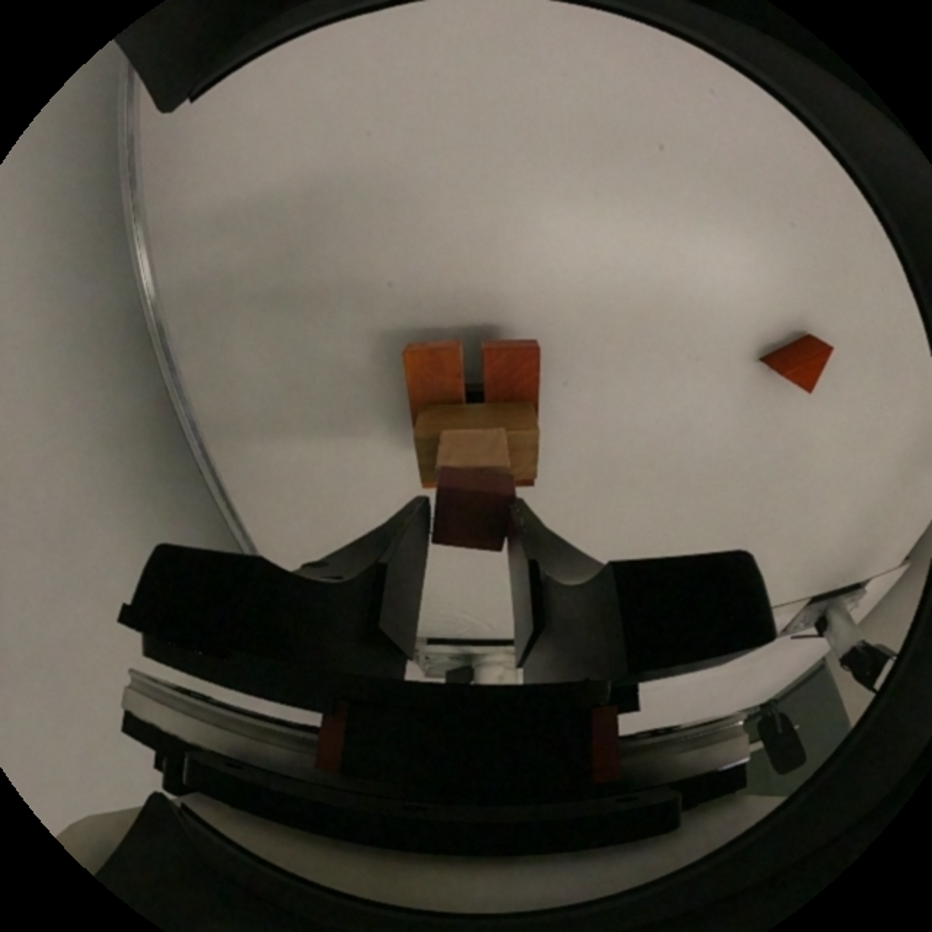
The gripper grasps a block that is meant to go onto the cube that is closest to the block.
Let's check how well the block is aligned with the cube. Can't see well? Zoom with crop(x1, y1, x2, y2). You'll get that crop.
crop(390, 400, 540, 550)
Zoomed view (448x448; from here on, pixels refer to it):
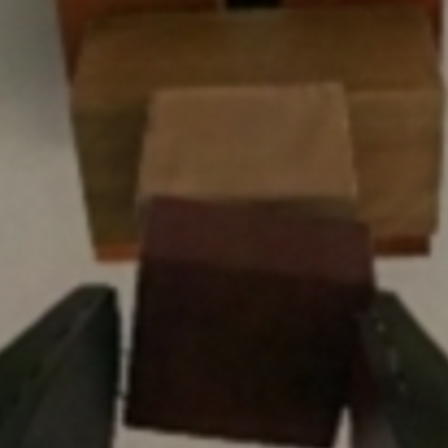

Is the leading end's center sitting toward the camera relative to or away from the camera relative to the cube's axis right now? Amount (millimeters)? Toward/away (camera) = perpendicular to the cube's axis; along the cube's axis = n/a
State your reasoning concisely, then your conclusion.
Leading end at (245,294), cube at (250,283)
Gap along the axis ≈ 2.4 mm
Pushed straight on, it lands at (246,283)
Its miss has a component of 0.1 px away from the camera
Scale that way ≈ 5.47 px/mm
Offset = 0.1 / 5.47 = 0.0 mm
Answer: 0.0 mm

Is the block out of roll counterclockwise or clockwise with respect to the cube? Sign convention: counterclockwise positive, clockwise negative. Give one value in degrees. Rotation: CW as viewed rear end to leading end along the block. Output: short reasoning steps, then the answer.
Across its leading end, its midline runs from (139,280) to (350,308)
Matched to the cube, that would run from (140,297) to (352,292)
So it's rolled about 11° clockwise
Answer: -11

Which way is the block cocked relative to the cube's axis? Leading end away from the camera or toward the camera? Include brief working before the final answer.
Leading end at (245,294)
10 mm back along its center line: (243,340)
If it were straight, that would be at (244,345)
The difference has a component of 4.8 px toward the camera
At about 5.55 px/mm, that's 4.8 / 5.55 = 0.9 mm
Its rear end leans asin(0.9 / 10) = 5° that way, so its leading end points away from the camera
Answer: Away

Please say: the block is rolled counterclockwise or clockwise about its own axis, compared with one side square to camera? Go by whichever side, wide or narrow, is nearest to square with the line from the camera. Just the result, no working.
Clockwise
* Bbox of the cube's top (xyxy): [133, 194, 357, 361]
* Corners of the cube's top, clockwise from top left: (133,201), (357,194), (355,356), (155,361)
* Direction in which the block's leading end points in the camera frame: [0.04, -0.52, 0.85]
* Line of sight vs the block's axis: 36 deg
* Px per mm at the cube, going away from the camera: 5.5
